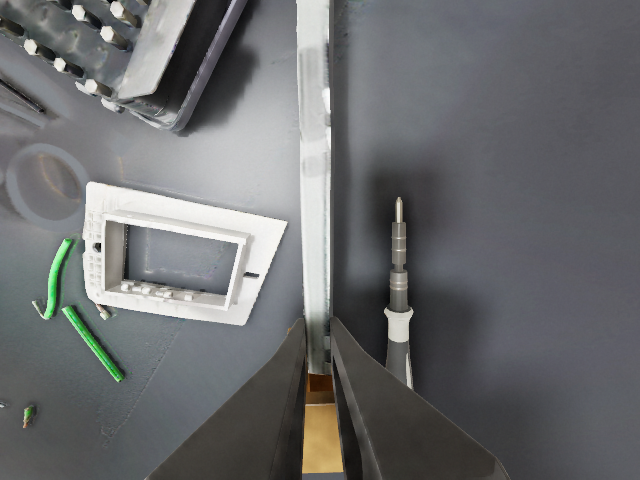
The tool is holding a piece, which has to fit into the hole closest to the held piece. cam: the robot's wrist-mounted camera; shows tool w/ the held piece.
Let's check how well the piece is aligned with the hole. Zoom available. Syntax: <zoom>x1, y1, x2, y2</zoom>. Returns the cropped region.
<zoom>270, 280, 400, 410</zoom>
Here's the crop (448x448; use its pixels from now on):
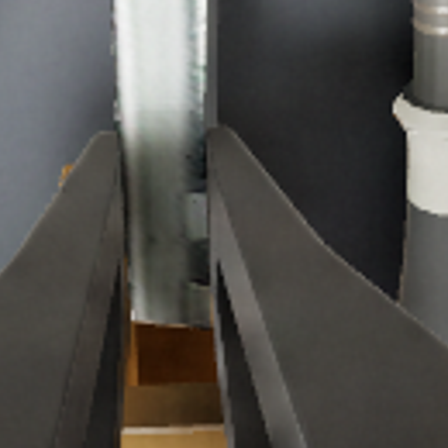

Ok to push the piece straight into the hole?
Not yet. Roll the piece 9.3 degrees counterclockwise, as seen from its tail end. Move the piece 4 mm to the near side. Then push it straight in.

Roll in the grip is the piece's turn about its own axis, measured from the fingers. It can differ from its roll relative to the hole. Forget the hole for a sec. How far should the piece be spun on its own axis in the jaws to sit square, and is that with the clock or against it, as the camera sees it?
11.2 degrees against the clock

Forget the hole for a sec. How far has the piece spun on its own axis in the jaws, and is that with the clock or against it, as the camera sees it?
11.2 degrees with the clock

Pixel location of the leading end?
[176, 299]

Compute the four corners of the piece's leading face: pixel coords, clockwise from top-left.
[146, 267], [221, 273], [210, 335], [128, 327]

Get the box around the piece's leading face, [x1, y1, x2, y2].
[128, 267, 221, 335]

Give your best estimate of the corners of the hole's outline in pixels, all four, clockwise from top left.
[132, 306], [225, 303], [231, 382], [126, 385]

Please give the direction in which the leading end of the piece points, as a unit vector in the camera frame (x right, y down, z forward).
[0.02, 0.98, 0.20]

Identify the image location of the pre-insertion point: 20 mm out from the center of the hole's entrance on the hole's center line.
[172, 200]

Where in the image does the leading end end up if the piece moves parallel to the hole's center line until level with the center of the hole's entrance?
[177, 318]

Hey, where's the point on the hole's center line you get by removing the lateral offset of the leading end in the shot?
[178, 322]
